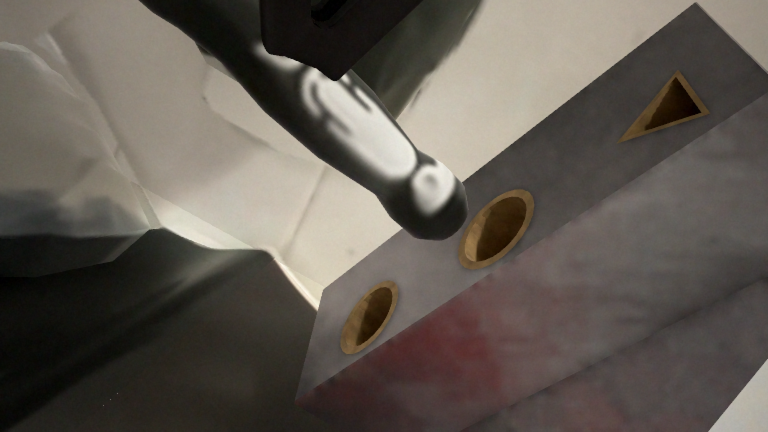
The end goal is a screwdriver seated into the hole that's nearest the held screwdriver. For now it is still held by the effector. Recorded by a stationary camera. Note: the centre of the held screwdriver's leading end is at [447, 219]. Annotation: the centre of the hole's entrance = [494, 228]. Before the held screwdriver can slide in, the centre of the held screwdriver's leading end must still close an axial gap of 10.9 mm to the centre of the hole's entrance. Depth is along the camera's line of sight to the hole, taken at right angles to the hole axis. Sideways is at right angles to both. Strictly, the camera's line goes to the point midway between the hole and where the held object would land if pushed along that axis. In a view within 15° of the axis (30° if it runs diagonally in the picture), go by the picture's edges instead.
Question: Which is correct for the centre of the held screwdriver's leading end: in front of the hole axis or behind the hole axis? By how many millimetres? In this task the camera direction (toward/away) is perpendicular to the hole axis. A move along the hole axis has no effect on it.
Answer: 3.3 mm behind

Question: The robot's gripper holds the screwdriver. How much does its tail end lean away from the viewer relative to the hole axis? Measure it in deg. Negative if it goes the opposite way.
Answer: -9

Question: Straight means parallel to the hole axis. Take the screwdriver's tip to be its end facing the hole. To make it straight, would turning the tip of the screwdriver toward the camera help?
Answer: Yes

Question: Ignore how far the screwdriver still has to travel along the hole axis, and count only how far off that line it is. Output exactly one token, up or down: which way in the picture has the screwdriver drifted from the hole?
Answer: down

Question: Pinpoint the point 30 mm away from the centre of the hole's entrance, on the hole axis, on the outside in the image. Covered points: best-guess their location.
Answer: [418, 161]

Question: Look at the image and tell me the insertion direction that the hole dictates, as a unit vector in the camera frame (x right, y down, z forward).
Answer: [0.73, 0.59, 0.35]

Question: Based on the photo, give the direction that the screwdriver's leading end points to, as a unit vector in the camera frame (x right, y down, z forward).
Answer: [0.66, 0.57, 0.50]

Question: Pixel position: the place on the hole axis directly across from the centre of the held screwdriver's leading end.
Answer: [467, 205]

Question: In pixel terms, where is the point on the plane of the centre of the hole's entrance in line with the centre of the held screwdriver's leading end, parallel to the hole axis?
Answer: [474, 242]

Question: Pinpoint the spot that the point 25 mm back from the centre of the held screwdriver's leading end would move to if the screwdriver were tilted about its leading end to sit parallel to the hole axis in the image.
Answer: [382, 163]

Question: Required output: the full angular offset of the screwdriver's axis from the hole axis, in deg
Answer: 9
